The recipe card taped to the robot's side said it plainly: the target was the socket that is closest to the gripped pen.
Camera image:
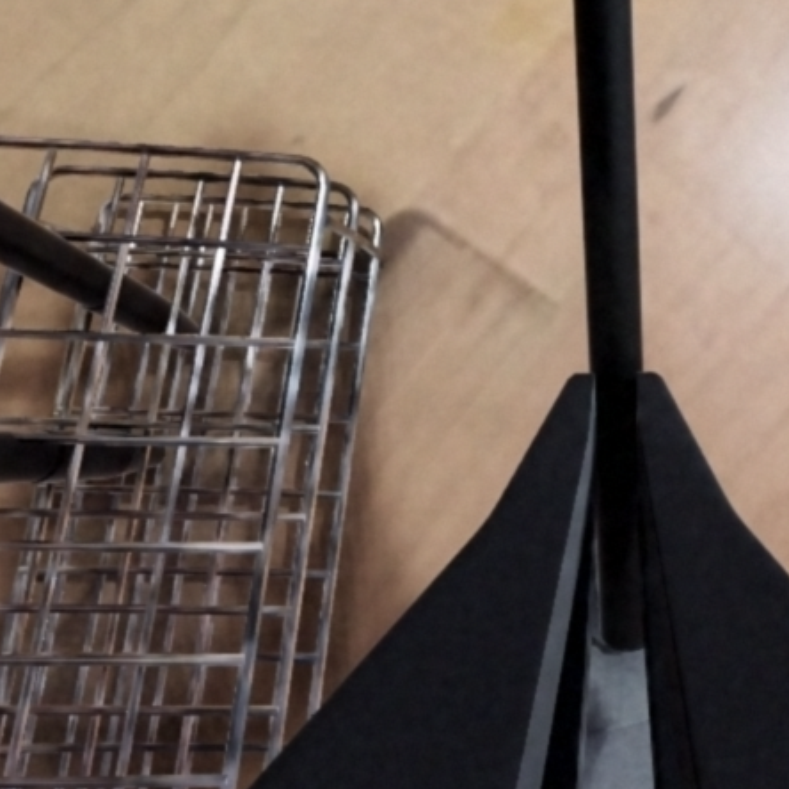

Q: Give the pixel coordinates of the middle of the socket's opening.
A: [621, 617]
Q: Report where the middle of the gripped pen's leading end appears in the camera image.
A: [625, 632]
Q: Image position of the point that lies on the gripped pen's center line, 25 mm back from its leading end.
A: [620, 478]
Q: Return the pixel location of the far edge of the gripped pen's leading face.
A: [630, 612]
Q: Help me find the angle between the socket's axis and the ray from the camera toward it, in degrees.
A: 45
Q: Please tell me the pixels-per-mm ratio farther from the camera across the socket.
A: 5.3
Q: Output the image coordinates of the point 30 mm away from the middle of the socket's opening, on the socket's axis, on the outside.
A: [659, 452]
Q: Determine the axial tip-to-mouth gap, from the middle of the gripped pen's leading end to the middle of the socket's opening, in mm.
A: 2.0
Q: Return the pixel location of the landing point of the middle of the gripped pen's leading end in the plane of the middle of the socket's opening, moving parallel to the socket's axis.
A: [623, 642]
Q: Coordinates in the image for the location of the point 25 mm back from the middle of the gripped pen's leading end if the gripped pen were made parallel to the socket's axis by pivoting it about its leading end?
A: [658, 490]
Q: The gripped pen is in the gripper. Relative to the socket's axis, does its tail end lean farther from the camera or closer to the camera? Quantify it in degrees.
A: 3 degrees farther
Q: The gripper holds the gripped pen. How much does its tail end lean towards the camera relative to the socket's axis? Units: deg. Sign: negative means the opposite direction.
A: -3
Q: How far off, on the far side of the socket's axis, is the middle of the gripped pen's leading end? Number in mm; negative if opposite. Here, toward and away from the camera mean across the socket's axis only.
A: -4.3
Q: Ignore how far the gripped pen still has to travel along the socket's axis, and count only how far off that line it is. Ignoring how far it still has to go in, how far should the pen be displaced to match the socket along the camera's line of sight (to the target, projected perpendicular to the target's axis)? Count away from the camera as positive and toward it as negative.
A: +4.3 mm
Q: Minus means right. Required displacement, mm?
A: 1.2 mm
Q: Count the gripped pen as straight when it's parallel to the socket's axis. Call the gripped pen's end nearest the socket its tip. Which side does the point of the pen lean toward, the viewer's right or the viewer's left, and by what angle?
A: The viewer's right, 13°
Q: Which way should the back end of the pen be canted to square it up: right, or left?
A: It should be canted right.
